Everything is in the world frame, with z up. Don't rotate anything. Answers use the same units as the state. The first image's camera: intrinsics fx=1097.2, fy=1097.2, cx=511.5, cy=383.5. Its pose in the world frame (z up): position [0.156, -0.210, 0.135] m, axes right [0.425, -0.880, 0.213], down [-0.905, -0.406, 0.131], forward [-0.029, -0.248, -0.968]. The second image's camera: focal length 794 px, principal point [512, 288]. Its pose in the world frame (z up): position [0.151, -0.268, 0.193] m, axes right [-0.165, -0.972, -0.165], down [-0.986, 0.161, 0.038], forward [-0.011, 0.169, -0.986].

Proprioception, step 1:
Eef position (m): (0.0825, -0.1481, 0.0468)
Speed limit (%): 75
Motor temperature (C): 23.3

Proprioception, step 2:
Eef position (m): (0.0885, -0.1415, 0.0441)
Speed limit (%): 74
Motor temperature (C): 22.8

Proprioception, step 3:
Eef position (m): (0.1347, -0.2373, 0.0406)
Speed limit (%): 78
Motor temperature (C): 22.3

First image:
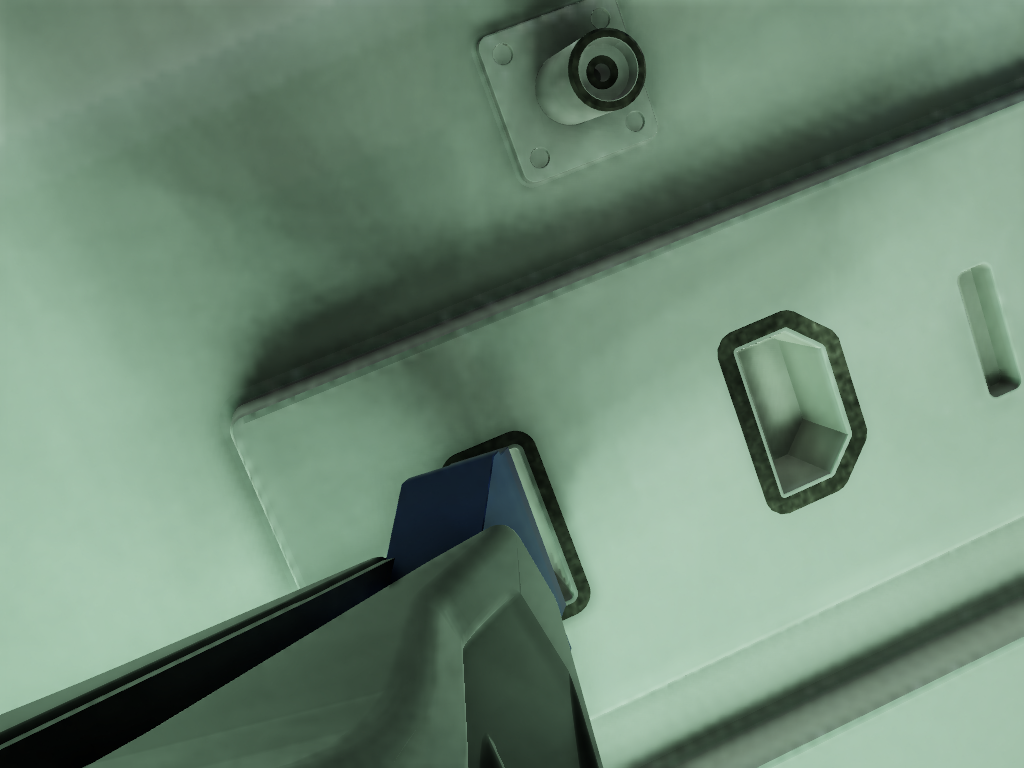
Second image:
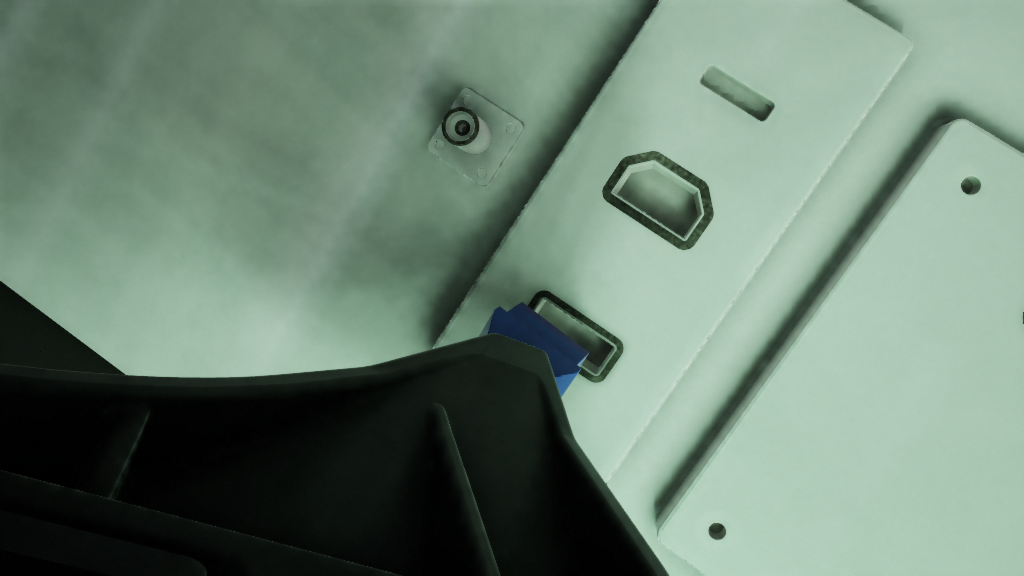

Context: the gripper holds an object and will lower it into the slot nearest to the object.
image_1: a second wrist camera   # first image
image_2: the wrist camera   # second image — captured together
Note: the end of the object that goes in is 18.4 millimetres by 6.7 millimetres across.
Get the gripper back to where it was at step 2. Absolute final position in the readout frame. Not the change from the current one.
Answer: (0.0885, -0.1415, 0.0441)
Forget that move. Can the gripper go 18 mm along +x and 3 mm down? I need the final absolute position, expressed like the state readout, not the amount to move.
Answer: (0.1527, -0.2373, 0.0376)
